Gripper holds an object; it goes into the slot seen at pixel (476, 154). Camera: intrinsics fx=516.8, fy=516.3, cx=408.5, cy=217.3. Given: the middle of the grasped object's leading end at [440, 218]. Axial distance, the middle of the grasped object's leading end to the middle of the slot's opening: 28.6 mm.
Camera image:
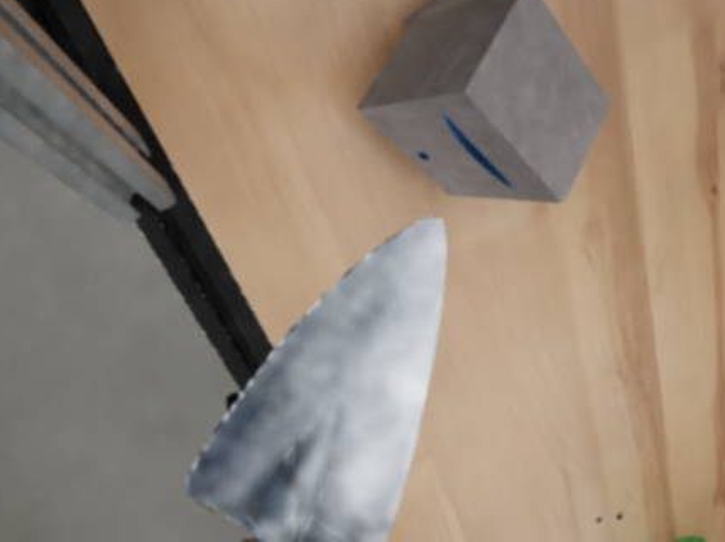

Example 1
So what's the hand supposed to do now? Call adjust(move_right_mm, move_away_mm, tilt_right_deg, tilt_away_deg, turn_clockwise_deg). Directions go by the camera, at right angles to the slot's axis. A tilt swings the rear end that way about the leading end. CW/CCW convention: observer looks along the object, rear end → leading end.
adjust(0.3, 19.4, 0, 2, 0)
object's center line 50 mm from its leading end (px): [333, 414]
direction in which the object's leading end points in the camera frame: [0.47, -0.83, 0.31]
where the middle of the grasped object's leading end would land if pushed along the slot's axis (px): [491, 125]
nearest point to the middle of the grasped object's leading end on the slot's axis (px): [431, 237]
